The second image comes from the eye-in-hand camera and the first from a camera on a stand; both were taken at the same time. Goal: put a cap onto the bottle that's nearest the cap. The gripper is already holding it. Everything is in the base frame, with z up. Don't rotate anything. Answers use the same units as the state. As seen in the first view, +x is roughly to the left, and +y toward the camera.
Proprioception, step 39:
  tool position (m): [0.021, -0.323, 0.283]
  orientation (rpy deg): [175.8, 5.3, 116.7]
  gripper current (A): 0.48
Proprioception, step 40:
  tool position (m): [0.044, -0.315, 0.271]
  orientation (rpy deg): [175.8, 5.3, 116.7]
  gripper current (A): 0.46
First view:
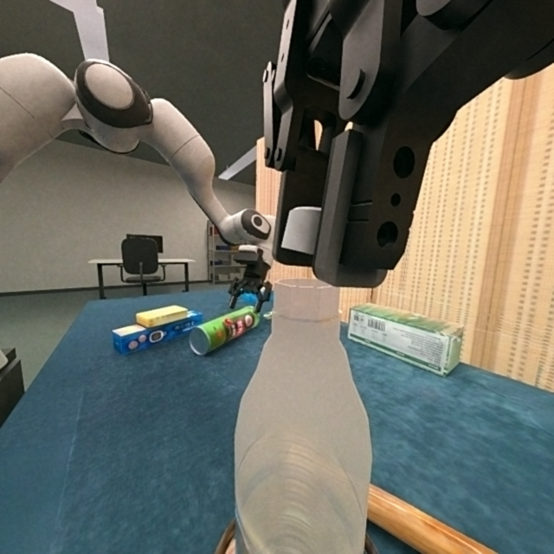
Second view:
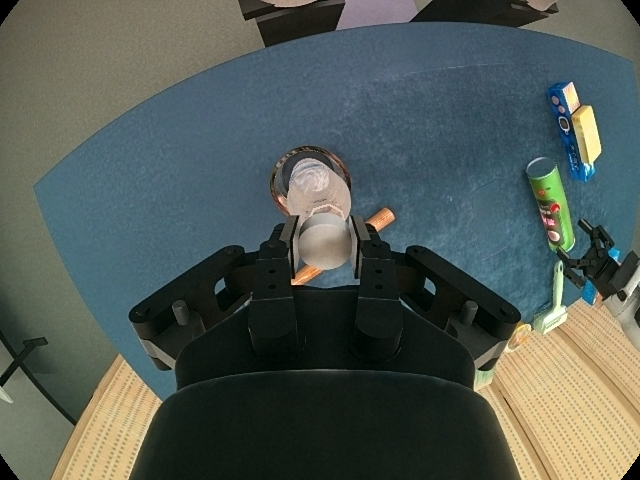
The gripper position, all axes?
[0.044, -0.315, 0.271]
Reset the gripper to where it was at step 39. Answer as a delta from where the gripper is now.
[-0.023, -0.008, 0.012]
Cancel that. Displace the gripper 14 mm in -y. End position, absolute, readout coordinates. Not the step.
[0.044, -0.329, 0.271]
